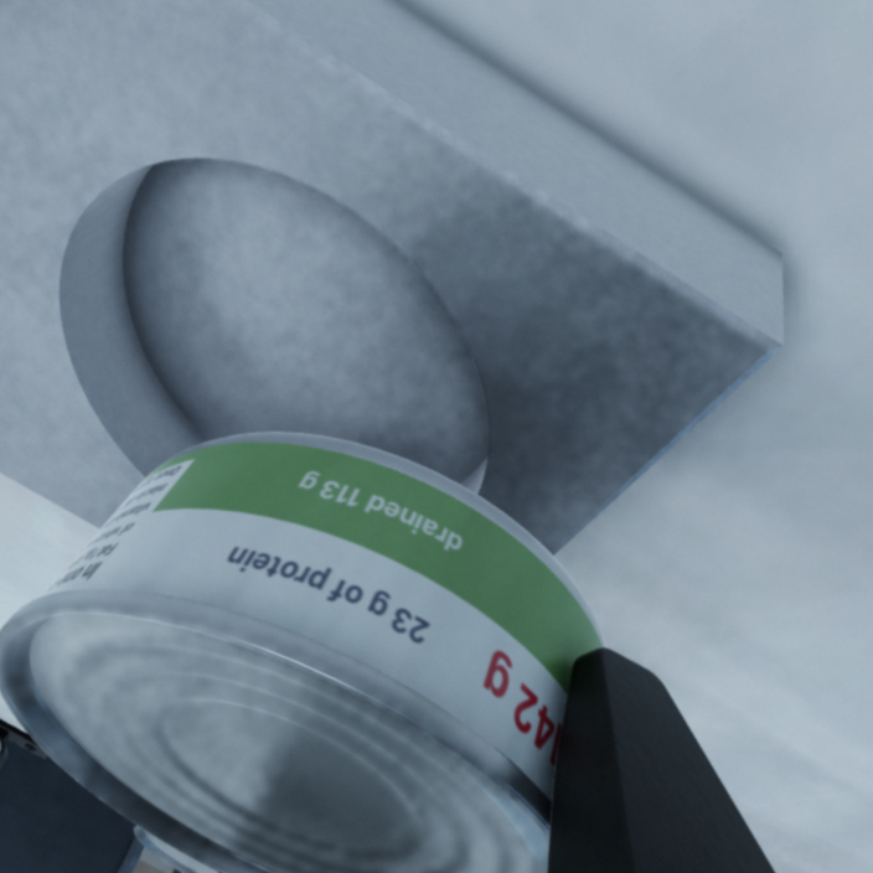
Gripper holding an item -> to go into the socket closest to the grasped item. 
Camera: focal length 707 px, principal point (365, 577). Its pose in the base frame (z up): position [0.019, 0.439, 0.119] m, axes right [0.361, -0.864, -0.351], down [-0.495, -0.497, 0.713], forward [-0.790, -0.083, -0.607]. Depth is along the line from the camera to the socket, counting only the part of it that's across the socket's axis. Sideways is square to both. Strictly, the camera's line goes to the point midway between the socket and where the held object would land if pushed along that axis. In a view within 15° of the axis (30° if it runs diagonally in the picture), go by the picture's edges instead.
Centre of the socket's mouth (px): (264, 410)
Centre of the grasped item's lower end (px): (358, 626)
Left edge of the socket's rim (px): (59, 281)
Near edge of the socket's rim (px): (351, 208)
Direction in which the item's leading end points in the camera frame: [0.35, -0.71, 0.61]
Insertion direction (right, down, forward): [0.35, -0.71, 0.61]
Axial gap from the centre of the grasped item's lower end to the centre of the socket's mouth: 29.8 mm
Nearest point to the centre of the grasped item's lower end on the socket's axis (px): (183, 515)
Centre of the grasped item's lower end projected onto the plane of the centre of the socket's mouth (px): (413, 510)
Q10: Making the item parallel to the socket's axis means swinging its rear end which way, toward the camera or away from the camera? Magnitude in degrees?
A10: 0 degrees
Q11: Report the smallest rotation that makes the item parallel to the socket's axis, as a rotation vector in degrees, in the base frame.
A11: [0, 0, 0]
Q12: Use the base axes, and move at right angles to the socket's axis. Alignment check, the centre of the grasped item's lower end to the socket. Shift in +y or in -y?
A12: +y
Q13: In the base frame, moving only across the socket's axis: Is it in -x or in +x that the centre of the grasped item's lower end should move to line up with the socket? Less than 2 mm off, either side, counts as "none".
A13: +x
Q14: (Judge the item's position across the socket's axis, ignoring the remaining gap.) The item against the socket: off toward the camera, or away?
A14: away
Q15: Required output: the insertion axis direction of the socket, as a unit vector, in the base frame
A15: [0.00, 0.00, -1.00]
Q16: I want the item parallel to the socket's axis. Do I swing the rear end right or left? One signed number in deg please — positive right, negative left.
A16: 0
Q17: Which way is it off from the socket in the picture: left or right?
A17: Right
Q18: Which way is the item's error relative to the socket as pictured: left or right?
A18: Right
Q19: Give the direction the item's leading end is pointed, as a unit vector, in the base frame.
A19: [0.00, 0.00, -1.00]
